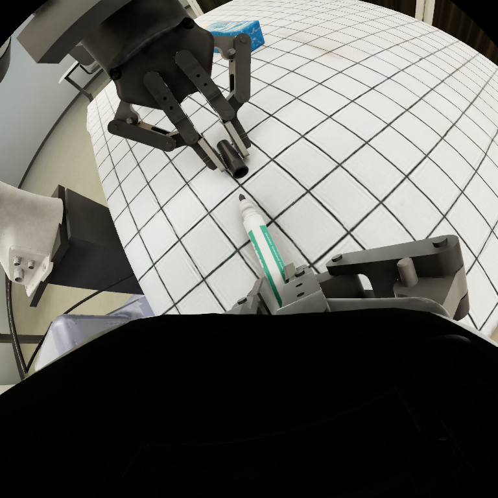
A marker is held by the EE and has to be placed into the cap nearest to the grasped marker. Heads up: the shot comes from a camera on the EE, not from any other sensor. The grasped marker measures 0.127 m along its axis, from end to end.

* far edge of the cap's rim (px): (242, 176)

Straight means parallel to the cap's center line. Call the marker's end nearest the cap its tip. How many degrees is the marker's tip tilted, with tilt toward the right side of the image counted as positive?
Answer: 4°

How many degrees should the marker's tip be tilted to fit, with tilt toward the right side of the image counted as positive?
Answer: -4°
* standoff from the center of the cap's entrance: 23.5 mm
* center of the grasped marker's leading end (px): (240, 194)
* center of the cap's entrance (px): (240, 172)

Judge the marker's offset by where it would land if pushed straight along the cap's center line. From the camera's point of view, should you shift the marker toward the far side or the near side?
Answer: The far side

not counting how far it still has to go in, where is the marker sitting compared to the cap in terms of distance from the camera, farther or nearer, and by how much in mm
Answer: nearer, 6.0 mm
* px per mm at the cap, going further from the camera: 0.7
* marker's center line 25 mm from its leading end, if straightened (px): (254, 217)
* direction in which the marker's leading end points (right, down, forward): [-0.37, -0.86, 0.35]
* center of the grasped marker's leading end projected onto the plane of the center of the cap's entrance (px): (228, 174)
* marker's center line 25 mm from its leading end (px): (251, 218)
